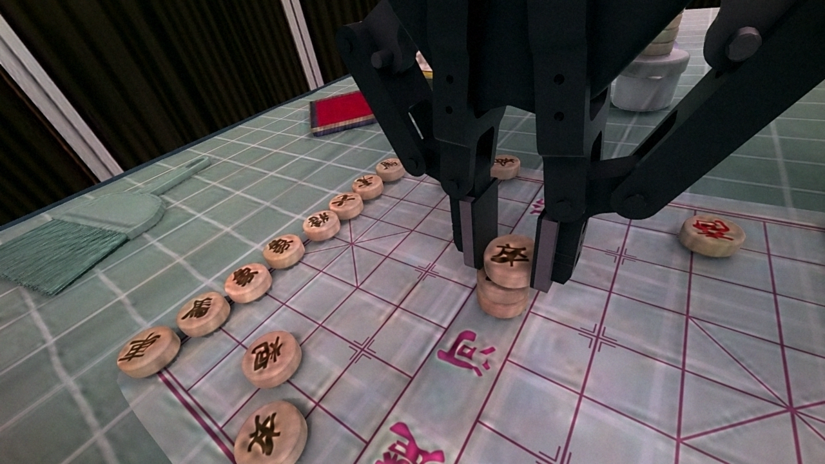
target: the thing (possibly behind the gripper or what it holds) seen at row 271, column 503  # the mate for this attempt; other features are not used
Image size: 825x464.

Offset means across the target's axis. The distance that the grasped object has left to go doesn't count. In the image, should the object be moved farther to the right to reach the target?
No
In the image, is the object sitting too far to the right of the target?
Yes
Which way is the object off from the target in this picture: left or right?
right
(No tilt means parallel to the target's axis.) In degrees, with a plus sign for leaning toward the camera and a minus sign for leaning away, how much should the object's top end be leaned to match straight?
-4.7°
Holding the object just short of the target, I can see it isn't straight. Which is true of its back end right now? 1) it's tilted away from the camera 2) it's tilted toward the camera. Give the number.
2
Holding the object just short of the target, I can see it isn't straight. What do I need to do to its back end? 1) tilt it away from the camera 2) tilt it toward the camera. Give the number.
1
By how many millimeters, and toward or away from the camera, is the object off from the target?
2.0 mm toward the camera.
